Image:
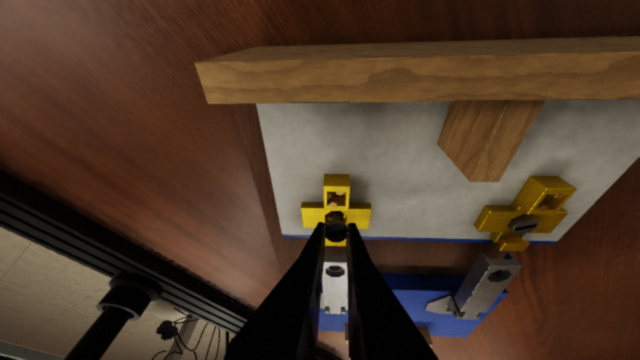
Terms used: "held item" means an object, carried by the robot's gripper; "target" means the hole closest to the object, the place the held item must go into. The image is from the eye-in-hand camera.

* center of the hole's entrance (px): x=335, y=218

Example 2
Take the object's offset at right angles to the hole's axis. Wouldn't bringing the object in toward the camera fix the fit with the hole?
No

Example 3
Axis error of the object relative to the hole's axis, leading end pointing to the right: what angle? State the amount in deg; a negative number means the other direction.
-1
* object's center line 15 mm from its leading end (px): x=336, y=230
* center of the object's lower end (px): x=335, y=217

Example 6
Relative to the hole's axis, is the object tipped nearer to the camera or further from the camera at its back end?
nearer
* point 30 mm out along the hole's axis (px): x=336, y=256
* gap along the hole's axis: 0.5 mm
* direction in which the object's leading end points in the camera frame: [0.05, -0.37, 0.93]
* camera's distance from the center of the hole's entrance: 15.2 cm

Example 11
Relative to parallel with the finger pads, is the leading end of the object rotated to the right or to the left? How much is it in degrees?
left, 3°
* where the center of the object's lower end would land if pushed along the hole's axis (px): x=335, y=216
